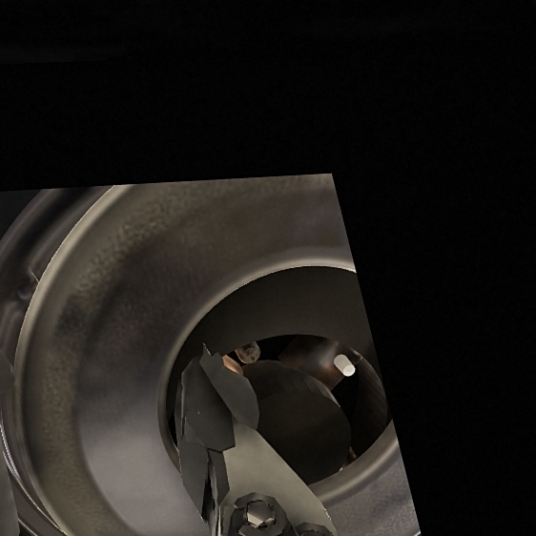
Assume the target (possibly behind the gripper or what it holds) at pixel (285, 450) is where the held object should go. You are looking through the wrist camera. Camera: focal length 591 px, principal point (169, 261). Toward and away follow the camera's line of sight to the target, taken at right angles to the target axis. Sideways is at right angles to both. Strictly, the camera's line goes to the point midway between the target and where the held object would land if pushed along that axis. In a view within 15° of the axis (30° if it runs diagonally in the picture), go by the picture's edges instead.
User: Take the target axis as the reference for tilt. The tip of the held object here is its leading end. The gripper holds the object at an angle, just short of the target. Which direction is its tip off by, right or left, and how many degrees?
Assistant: Left, 2 degrees

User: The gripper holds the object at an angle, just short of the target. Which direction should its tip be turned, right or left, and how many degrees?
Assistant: Right, 2 degrees

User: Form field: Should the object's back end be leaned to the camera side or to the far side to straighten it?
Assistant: The back end should be leaned 2° to the far side.

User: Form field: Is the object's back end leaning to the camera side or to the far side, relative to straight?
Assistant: The back end leans 2° to the camera side.

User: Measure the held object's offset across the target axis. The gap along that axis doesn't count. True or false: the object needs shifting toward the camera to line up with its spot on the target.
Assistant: False
